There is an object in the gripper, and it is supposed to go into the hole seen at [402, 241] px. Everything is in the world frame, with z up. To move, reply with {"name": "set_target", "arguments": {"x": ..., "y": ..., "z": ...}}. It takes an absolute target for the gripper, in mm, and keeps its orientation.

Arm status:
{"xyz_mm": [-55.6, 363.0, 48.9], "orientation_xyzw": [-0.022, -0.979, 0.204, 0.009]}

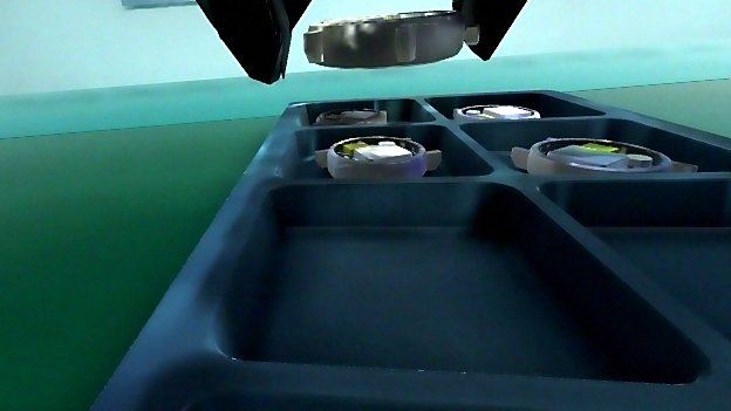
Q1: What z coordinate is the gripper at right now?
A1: 48.9 mm
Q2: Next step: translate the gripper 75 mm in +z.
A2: {"name": "set_target", "arguments": {"x": -55.6, "y": 363.0, "z": 123.9}}
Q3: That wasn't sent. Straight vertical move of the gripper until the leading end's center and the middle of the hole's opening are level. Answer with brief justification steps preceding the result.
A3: Now at [-55.6, 363.0, 48.9]
Move by [0.0, 0.0, -33.3]
x: -55.6 + 0.0 = -55.6
y: 363.0 + 0.0 = 363.0
z: 48.9 - 33.3 = 15.6
Answer: {"name": "set_target", "arguments": {"x": -55.6, "y": 363.0, "z": 15.6}}
